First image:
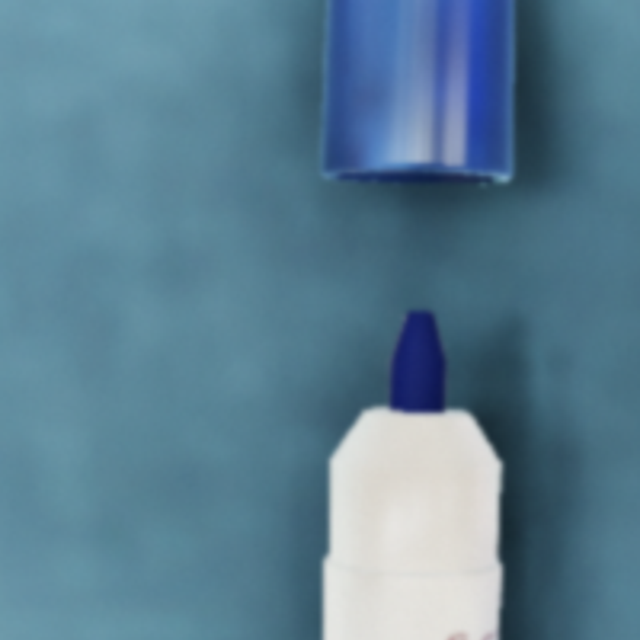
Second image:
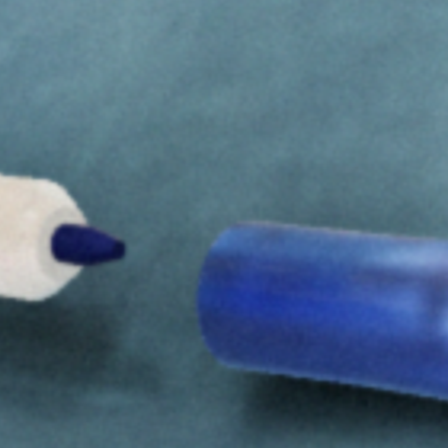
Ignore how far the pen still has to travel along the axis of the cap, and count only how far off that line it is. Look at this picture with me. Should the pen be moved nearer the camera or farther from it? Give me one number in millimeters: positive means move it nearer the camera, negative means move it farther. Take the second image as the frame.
-6.7 mm

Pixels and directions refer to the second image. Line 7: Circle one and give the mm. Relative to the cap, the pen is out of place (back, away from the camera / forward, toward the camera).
Forward, toward the camera, 6.7 mm

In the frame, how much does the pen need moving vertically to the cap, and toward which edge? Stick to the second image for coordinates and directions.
3.1 mm, toward the bottom edge
